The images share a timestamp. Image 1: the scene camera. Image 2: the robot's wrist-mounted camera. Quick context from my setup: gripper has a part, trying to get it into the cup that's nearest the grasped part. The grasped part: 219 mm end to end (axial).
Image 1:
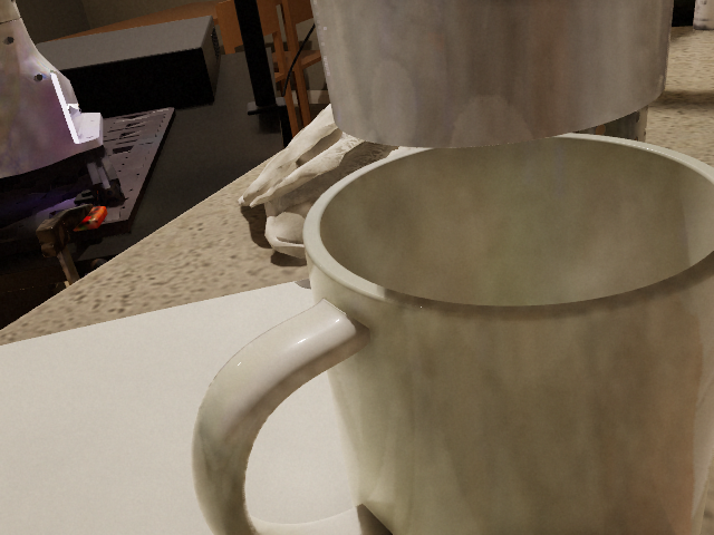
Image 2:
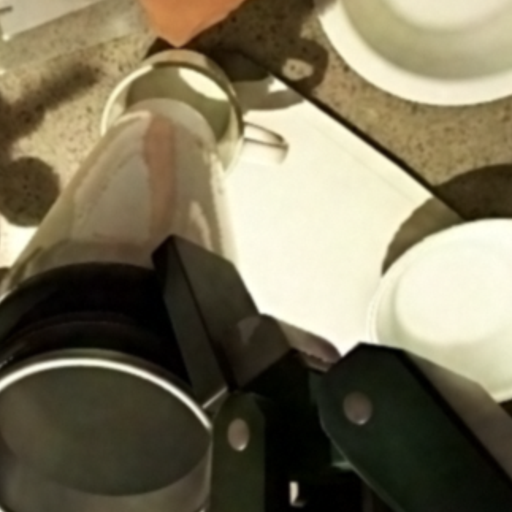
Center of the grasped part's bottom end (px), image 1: (490, 93)
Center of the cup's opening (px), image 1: (509, 199)
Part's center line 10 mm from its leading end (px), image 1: (487, 45)
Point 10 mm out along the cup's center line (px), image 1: (508, 156)
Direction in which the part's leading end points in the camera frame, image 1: [0.16, 0.87, 0.47]
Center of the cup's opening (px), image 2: (171, 134)
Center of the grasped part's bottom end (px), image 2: (160, 154)
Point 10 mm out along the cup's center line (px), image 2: (170, 138)
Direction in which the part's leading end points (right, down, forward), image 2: [0.05, -0.36, 0.93]
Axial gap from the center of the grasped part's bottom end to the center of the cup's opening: 2.2 cm
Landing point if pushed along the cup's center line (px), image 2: (163, 145)
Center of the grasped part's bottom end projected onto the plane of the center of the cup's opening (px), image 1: (493, 185)
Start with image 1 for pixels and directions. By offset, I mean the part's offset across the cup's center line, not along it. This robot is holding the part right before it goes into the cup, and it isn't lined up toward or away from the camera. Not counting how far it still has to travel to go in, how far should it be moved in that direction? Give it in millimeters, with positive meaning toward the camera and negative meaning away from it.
+9 mm
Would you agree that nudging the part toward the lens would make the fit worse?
No
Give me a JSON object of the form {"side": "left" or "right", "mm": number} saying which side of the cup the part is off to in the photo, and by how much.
{"side": "left", "mm": 4}
